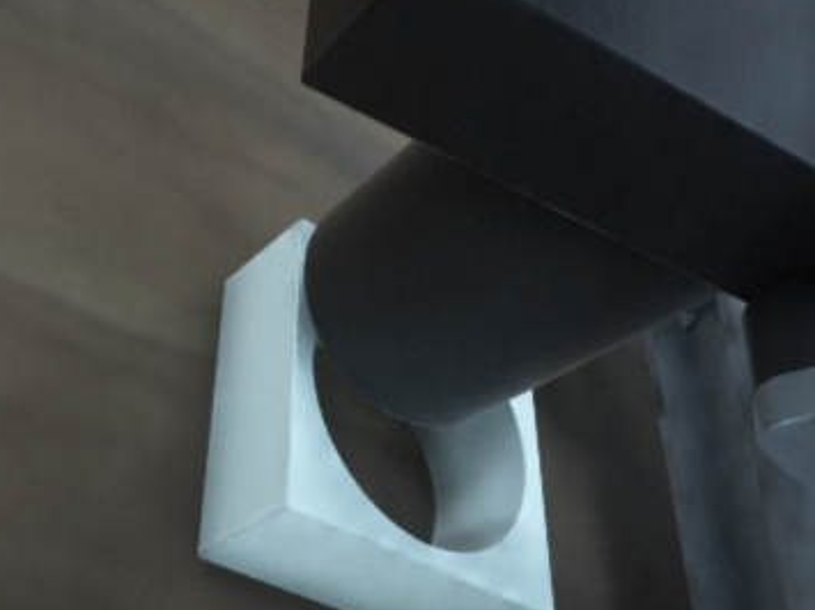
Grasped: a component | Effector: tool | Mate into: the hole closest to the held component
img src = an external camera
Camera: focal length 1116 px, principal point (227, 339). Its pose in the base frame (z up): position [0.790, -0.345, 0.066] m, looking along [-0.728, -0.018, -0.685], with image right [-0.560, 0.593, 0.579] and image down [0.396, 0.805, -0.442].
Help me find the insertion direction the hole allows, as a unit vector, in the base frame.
[0.00, 0.00, -1.00]
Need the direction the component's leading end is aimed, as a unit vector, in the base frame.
[-0.15, 0.01, -0.99]
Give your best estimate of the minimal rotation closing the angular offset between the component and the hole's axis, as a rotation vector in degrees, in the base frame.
[-1, -9, 0]
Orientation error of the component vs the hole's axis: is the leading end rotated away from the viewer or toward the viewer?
away
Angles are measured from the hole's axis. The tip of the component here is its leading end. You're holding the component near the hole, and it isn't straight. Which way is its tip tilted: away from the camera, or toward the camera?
away
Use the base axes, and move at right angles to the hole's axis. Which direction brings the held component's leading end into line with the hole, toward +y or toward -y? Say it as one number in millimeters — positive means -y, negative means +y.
-13.4
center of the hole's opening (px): (425, 413)
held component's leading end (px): (407, 308)
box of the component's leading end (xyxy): [301, 198, 504, 428]
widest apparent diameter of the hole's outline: 291 px
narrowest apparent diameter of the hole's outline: 175 px
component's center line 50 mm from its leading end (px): (691, 120)
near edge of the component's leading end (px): (325, 355)
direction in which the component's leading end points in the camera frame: [-0.48, 0.38, 0.79]
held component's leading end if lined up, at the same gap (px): (448, 400)
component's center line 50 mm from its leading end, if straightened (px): (715, 104)
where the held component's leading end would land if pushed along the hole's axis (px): (386, 323)
